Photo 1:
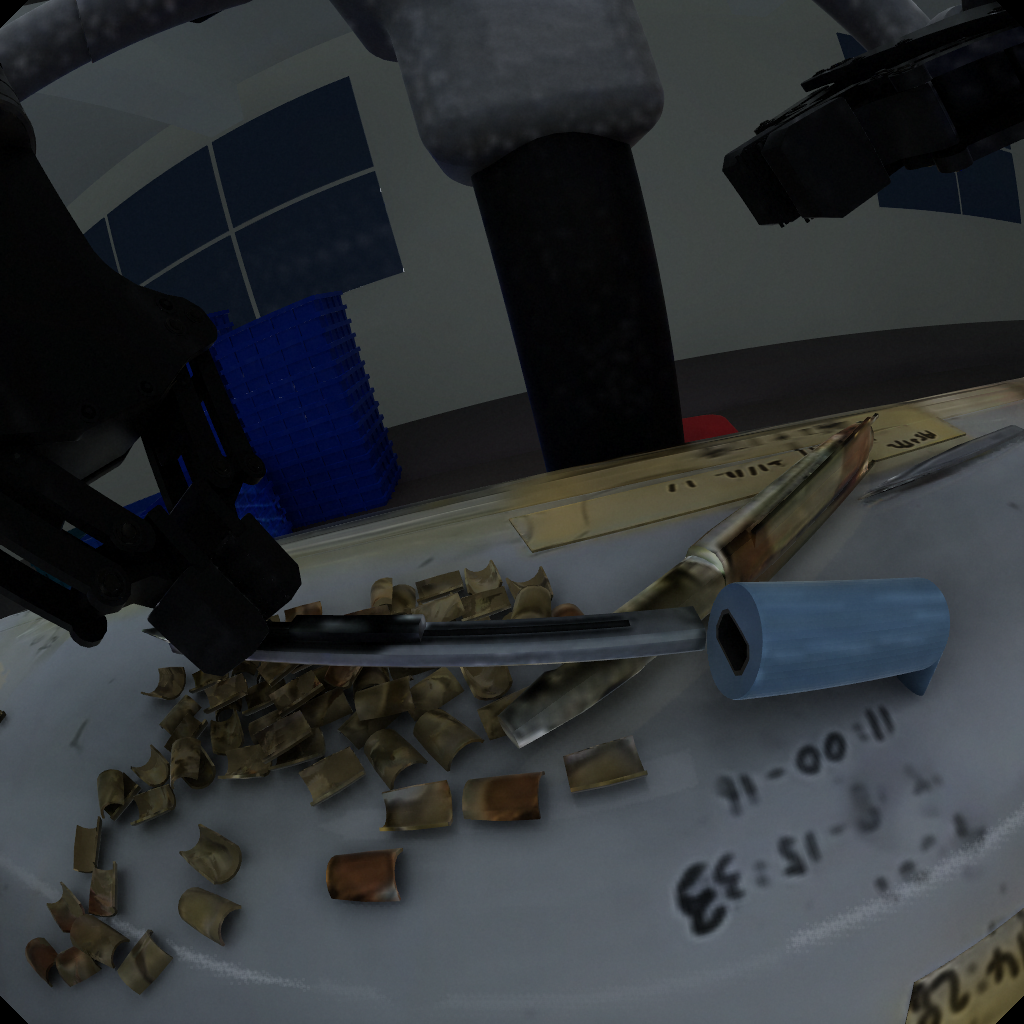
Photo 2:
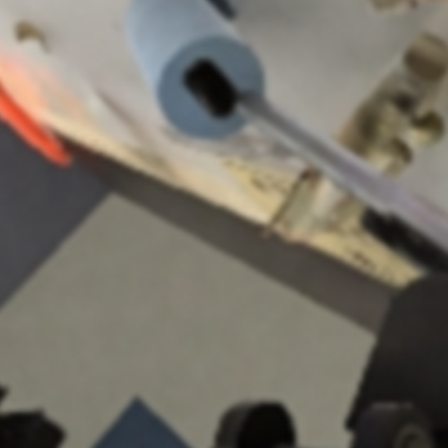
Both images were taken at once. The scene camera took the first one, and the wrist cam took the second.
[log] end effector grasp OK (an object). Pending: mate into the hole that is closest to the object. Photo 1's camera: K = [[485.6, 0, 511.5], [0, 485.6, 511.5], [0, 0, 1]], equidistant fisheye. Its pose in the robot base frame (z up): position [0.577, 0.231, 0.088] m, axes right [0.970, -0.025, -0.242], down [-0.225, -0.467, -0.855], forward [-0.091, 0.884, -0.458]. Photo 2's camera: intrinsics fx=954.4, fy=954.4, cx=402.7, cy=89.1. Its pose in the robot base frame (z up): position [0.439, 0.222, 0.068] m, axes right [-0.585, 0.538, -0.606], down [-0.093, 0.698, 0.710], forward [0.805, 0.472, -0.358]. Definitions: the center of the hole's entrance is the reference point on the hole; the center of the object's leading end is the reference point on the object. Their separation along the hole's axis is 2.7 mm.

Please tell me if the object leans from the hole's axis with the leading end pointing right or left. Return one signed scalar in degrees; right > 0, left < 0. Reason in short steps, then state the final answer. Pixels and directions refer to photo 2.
Leading end at (257, 111)
50 mm back along its center line: (390, 201)
If it were straight, that would be at (343, 225)
The difference has a component of 49.5 px right
At about 6.71 px/mm, that's 49.5 / 6.71 = 7.4 mm
Its back end leans asin(7.4 / 50) = 9° that way, so its leading end points left
Final answer: -9
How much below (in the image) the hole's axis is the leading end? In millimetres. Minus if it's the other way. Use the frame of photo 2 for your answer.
4.4
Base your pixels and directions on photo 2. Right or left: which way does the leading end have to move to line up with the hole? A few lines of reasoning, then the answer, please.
Leading end at (257, 111), hole at (212, 89)
Gap along the axis ≈ 2.7 mm
Pushed straight in, it lands at (254, 106)
Its miss has a component of 40.4 px right
Scale that way ≈ 5.32 px/mm
Offset = 40.4 / 5.32 = 7.6 mm
Final answer: Left
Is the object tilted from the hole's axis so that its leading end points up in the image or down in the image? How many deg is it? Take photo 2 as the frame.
2° down
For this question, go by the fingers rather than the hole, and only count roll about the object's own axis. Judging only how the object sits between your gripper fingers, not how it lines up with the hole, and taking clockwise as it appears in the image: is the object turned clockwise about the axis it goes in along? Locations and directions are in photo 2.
No
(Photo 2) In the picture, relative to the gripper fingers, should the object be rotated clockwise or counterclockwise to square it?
It should be rotated clockwise.
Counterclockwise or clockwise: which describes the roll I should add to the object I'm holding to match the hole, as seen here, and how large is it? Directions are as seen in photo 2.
Clockwise, 8°.
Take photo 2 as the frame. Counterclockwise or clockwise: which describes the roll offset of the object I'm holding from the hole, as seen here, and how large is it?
Counterclockwise, 8°.
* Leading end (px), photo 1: (697, 627)
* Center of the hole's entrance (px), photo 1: (731, 641)
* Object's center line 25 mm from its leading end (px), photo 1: (563, 639)
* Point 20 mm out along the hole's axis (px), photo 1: (621, 645)
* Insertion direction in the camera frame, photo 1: [1.00, 0.04, 0.05]
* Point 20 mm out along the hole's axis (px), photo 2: (236, 125)
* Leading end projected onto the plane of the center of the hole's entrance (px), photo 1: (710, 627)
